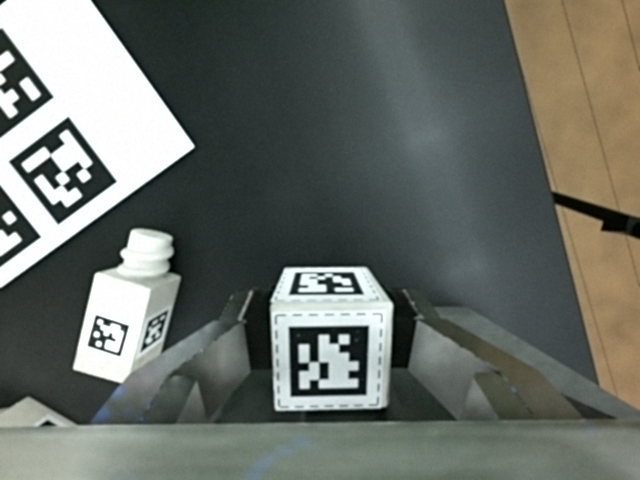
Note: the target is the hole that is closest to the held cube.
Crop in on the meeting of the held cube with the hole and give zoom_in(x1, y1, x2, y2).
zoom_in(160, 160, 480, 480)
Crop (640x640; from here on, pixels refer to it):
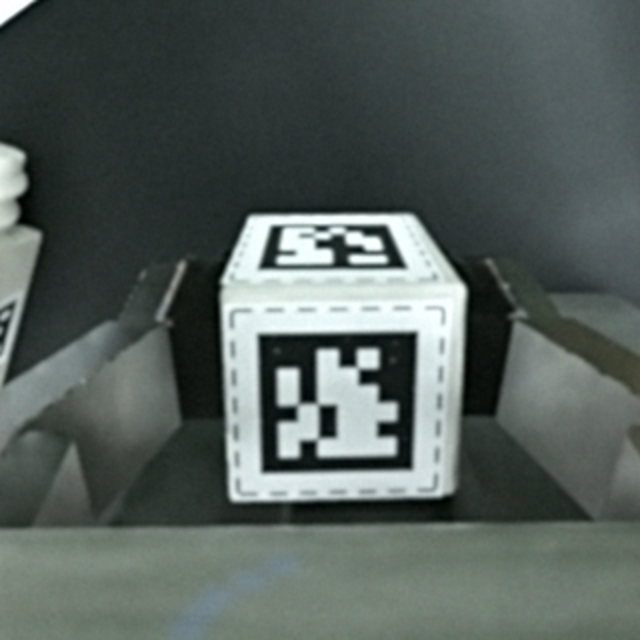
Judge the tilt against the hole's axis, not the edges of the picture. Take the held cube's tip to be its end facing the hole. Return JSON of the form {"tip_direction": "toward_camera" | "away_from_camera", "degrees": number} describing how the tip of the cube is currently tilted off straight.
{"tip_direction": "away_from_camera", "degrees": 5}
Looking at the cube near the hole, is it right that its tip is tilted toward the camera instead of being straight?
No
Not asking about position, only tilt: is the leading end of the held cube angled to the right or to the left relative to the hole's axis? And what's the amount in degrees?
Left, 1°
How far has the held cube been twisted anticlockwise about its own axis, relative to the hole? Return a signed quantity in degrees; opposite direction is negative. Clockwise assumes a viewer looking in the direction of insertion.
+1
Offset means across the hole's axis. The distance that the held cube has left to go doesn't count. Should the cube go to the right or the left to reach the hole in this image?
The right
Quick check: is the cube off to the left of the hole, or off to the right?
It's off to the left.
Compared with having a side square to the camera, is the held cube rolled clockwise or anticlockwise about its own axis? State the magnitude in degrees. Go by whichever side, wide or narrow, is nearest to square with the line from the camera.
Anticlockwise, 3°
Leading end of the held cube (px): (336, 422)
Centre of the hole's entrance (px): (381, 486)
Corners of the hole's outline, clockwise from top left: (289, 426), (452, 424), (520, 577), (275, 580)
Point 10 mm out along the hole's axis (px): (382, 427)
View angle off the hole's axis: 52°
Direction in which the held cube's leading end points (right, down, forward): [0.00, 0.98, 0.18]
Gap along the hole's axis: 11 mm
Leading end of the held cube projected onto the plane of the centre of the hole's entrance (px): (336, 486)
